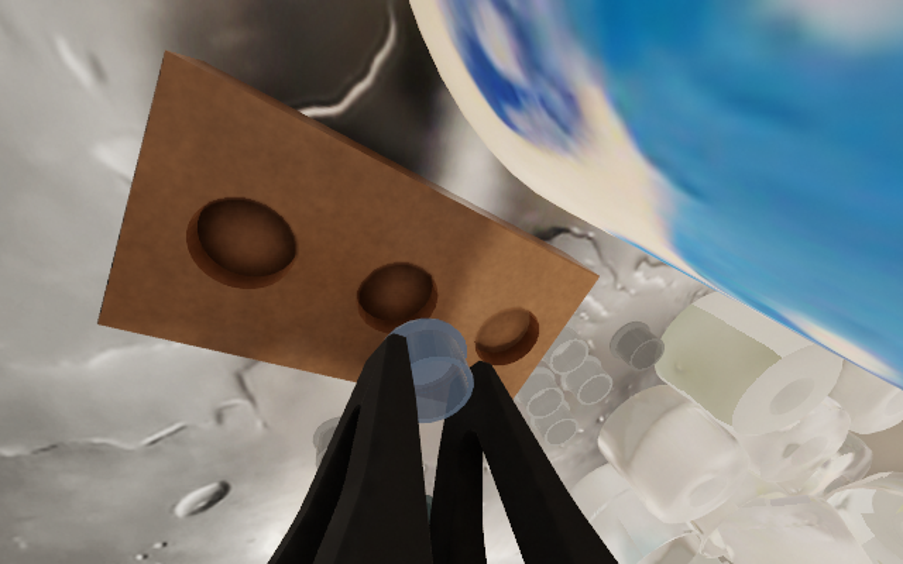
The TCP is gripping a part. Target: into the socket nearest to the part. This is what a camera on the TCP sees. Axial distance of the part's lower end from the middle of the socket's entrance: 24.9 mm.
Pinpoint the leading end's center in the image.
(422, 355)
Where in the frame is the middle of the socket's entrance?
(398, 299)
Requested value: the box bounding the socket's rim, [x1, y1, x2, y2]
[356, 262, 437, 333]
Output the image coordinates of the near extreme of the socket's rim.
(387, 263)
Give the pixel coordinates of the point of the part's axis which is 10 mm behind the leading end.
(429, 382)
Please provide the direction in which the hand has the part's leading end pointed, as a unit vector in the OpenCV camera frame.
[-0.25, -0.44, 0.87]
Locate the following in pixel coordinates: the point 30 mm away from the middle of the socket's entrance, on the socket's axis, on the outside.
(415, 360)
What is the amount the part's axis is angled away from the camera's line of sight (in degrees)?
39 degrees
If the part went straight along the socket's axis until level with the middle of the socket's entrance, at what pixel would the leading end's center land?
(406, 306)
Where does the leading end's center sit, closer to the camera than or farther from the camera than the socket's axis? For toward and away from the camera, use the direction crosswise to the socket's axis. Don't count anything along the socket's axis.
Farther
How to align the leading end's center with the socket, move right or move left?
Left
